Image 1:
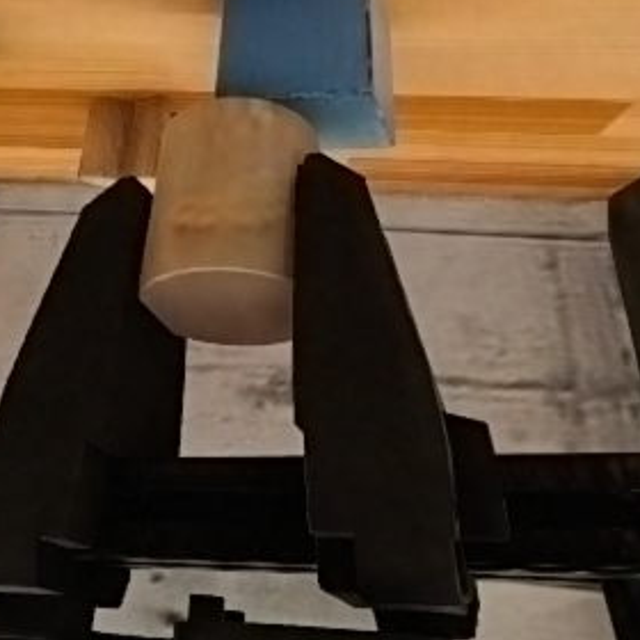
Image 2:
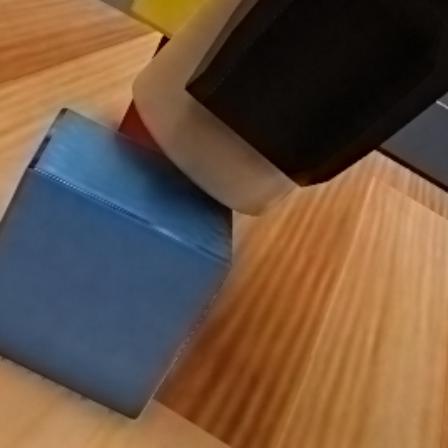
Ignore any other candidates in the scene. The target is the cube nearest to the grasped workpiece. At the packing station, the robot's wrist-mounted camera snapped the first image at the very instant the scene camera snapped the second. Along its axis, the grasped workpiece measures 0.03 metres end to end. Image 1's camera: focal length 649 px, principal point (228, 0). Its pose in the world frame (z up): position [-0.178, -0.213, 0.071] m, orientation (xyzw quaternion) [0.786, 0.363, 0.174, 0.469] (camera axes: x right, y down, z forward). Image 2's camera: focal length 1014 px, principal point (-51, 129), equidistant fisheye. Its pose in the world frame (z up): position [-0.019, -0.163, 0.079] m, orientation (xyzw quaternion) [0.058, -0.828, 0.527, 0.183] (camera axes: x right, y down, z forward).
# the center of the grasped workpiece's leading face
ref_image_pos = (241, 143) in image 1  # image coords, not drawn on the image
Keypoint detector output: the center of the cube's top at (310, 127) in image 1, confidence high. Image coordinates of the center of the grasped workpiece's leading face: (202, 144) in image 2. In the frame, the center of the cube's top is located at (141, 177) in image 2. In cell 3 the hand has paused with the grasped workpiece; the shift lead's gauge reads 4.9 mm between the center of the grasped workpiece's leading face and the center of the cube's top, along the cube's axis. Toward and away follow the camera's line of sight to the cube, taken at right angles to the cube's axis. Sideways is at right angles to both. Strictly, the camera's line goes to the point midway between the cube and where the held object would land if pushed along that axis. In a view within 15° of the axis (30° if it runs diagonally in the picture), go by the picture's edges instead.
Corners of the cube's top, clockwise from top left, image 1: (210, 103), (374, 92), (398, 148), (261, 154)
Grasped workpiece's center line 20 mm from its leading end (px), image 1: (235, 246)
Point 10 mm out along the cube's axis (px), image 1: (309, 179)
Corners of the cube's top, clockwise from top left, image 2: (62, 103), (236, 187), (235, 266), (25, 164)
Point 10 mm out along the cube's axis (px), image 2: (172, 118)
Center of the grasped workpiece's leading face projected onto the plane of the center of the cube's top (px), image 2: (188, 172)
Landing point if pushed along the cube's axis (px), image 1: (242, 118)

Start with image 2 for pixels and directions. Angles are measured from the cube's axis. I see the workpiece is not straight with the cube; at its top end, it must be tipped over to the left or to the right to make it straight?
It must be tipped to the left.

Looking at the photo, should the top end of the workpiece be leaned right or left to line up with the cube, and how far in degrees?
Left, 16°

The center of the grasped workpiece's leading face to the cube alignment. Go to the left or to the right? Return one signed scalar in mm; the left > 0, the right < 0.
5.8

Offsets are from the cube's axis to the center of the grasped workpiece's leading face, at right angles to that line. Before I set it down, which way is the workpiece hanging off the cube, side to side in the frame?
Right

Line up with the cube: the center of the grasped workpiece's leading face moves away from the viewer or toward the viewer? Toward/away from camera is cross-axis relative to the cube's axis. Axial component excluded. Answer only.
Toward

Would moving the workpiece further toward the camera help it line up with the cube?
Yes

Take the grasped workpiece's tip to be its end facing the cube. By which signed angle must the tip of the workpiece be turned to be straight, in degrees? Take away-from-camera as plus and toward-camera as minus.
-4°

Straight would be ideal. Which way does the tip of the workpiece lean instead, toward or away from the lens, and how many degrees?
Away from the lens, 4°

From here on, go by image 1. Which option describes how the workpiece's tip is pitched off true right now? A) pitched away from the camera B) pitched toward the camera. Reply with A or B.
A

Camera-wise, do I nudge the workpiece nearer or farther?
farther
